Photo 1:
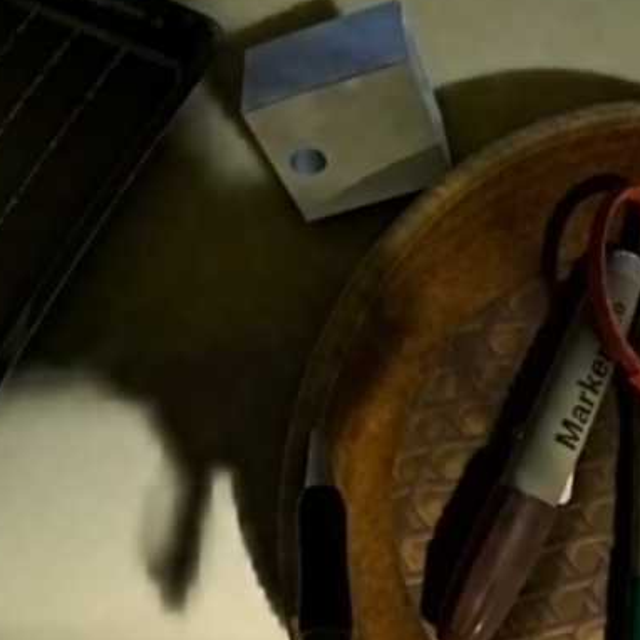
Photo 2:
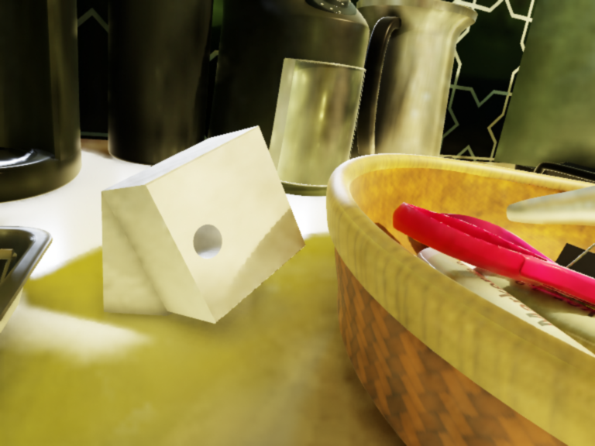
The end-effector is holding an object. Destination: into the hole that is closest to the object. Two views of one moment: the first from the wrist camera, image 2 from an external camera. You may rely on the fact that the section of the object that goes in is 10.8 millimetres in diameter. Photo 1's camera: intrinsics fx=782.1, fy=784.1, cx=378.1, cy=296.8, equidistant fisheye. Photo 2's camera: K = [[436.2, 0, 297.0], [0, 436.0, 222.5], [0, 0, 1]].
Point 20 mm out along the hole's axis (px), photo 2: [246, 243]
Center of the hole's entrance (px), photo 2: [208, 241]
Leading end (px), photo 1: [318, 430]
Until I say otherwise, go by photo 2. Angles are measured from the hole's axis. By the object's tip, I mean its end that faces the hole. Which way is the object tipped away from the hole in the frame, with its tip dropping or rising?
dropping
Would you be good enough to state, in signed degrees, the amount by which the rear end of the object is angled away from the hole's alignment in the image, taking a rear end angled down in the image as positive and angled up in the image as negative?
-3°
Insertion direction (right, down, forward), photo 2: [-0.71, 0.01, 0.70]
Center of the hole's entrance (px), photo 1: [308, 162]
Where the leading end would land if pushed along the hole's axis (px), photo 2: [206, 219]
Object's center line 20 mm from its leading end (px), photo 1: [321, 509]
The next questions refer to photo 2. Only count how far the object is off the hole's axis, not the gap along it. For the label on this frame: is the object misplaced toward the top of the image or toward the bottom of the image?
Top
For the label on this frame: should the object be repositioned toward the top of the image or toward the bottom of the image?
Bottom
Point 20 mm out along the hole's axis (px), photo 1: [309, 209]
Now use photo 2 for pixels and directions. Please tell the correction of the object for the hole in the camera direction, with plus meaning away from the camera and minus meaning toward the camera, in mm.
+0.8 mm
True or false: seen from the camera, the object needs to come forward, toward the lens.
False
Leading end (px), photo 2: [508, 213]
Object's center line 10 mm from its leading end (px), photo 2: [573, 207]
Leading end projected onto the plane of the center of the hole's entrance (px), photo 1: [309, 144]
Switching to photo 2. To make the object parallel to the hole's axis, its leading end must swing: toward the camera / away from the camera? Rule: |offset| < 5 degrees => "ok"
ok
